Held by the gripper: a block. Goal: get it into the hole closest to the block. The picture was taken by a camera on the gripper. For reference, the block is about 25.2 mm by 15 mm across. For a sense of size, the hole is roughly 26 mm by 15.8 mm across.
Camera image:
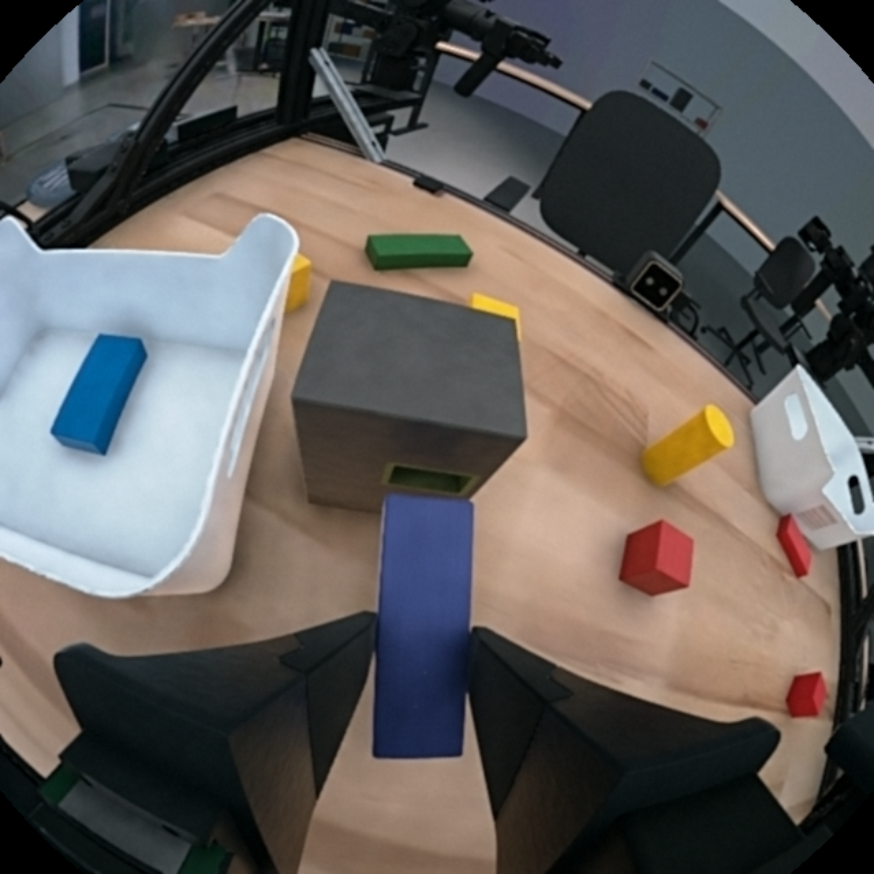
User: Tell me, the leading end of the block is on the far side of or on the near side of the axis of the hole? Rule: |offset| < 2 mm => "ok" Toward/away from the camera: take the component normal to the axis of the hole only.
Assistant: near side
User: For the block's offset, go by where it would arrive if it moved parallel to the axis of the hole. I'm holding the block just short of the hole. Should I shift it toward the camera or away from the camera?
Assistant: I should shift it away from the camera.
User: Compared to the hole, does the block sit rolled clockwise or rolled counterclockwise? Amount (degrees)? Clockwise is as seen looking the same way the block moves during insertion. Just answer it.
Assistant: 3 degrees counterclockwise
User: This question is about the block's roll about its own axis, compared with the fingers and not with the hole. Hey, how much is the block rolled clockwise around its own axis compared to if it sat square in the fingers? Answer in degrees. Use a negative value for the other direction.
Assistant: 9
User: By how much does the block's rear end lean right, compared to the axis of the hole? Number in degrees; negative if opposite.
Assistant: 1
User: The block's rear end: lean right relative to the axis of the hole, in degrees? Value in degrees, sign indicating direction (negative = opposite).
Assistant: 1
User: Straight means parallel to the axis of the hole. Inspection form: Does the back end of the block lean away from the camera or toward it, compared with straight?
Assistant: The back end leans 8° away from the camera.
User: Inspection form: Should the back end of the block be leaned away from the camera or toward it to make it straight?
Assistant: The back end should be leaned 8° toward the camera.
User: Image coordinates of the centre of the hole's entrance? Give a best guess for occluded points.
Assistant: (428, 480)
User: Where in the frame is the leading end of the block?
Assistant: (427, 501)
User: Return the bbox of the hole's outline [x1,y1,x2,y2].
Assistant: [387, 465, 473, 493]
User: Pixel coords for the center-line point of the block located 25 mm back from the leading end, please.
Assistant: (422, 586)
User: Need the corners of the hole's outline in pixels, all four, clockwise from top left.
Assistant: (394, 465), (473, 476), (458, 493), (387, 483)
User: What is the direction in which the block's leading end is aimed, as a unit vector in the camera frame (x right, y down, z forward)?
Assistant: [0.05, -0.93, 0.37]
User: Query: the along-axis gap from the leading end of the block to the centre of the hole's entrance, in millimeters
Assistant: 12.2
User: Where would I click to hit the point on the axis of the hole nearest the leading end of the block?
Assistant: (426, 514)
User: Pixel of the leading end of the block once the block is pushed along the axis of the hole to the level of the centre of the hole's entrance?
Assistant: (429, 465)
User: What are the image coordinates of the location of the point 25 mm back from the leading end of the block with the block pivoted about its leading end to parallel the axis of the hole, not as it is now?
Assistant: (421, 585)
